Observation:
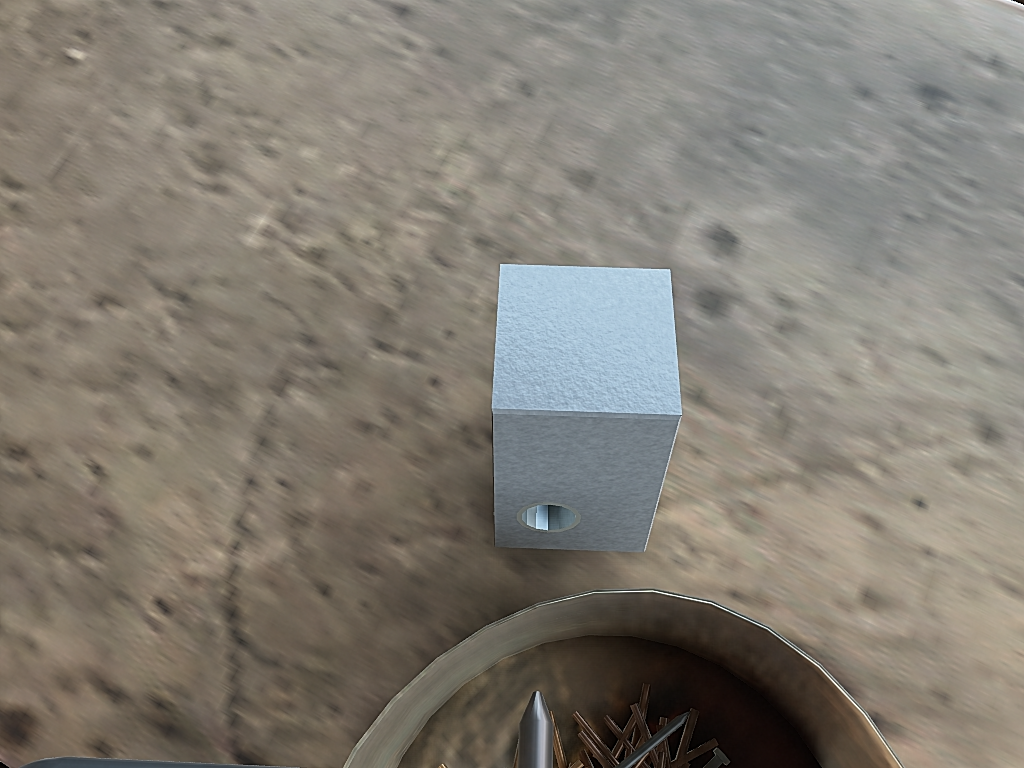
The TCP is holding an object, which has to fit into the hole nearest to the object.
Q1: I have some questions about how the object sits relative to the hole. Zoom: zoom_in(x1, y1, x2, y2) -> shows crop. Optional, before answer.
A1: zoom_in(220, 228, 760, 768)
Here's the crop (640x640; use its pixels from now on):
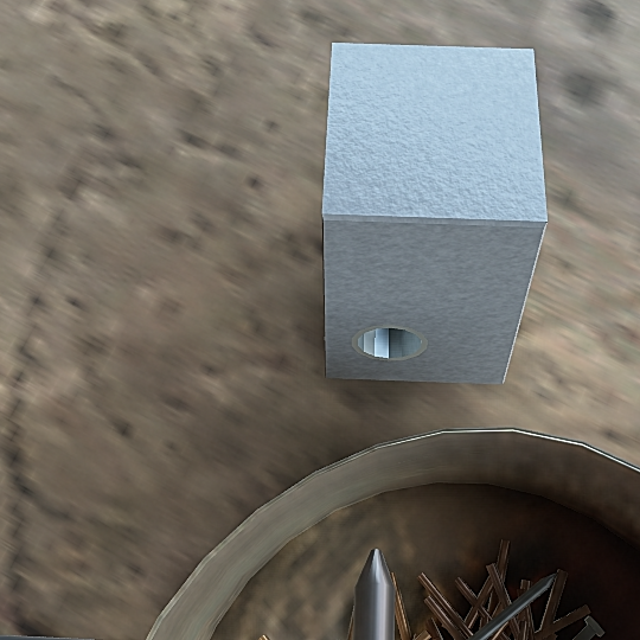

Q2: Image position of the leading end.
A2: [376, 550]

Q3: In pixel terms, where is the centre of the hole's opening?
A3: [389, 343]

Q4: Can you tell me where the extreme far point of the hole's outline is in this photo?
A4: [389, 358]

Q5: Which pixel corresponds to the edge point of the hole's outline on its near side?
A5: [389, 327]

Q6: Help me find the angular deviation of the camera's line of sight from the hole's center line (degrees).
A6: 62

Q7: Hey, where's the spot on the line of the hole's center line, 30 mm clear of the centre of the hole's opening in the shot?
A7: [386, 510]

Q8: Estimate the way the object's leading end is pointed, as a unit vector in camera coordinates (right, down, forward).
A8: [0.05, -0.80, 0.60]

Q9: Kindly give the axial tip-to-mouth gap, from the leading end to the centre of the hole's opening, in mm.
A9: 40.0

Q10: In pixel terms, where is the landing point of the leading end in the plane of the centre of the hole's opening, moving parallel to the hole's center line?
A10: [381, 312]

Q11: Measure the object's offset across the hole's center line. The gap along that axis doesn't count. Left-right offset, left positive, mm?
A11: 1.5 mm

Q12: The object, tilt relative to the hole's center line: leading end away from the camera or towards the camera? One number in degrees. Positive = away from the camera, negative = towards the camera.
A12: 1

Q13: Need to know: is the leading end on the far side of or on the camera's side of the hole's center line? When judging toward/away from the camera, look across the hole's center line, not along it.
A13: Camera's side

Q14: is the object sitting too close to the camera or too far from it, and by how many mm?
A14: too close to the camera, 10.8 mm
